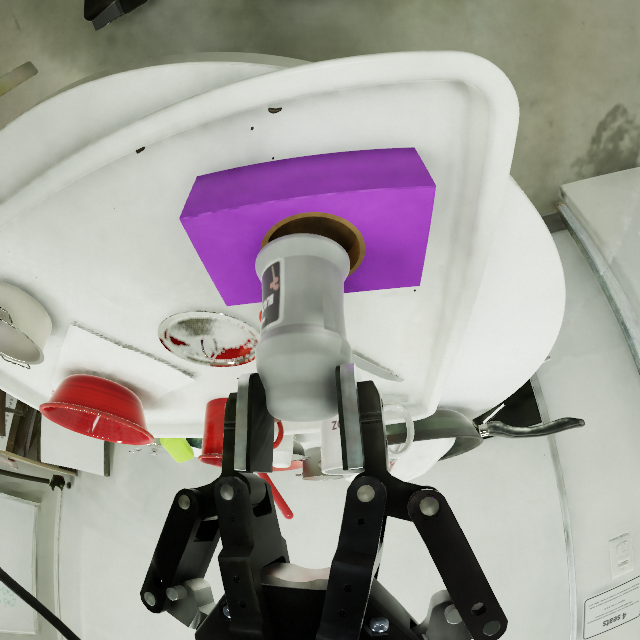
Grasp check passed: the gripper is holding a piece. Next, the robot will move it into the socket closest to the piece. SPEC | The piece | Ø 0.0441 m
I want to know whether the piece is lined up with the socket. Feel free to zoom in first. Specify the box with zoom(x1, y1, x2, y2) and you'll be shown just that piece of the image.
zoom(100, 80, 440, 420)
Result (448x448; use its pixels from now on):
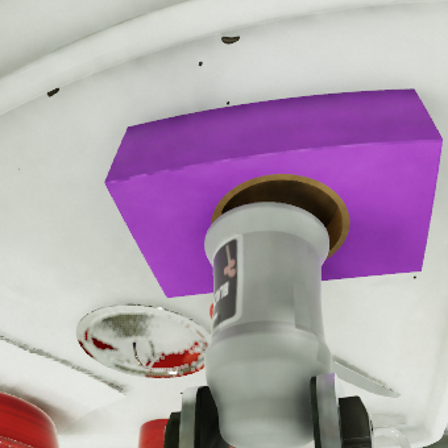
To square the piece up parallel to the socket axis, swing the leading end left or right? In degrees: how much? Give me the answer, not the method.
0 deg
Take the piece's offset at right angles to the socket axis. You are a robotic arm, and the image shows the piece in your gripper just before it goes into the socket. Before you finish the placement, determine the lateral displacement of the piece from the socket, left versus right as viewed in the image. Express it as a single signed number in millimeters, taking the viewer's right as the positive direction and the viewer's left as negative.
-5.0 mm
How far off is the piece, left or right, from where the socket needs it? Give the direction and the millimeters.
5.0 mm left
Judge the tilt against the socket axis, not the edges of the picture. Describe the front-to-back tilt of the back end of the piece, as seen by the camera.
Leaning away from the camera
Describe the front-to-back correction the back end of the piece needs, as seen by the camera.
Leaning toward the camera
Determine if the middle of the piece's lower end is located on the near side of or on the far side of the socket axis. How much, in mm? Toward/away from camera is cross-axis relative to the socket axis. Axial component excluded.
Far side, 2.1 mm
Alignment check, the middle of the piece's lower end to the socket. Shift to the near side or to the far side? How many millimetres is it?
Near side, 2.1 mm
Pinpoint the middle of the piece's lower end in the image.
(267, 242)
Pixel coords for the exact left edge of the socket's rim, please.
(218, 231)
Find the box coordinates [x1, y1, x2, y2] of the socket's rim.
[218, 180, 342, 268]
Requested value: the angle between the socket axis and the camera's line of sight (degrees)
45 deg
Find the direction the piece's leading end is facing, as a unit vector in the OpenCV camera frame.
[-0.03, -0.88, 0.48]
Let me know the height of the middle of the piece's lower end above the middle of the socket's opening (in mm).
4.9 mm
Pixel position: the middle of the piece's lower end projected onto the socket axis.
(281, 238)
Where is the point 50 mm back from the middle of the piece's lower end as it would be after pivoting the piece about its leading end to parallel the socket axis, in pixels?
(269, 369)
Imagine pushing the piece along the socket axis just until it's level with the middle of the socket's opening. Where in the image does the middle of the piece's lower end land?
(266, 233)
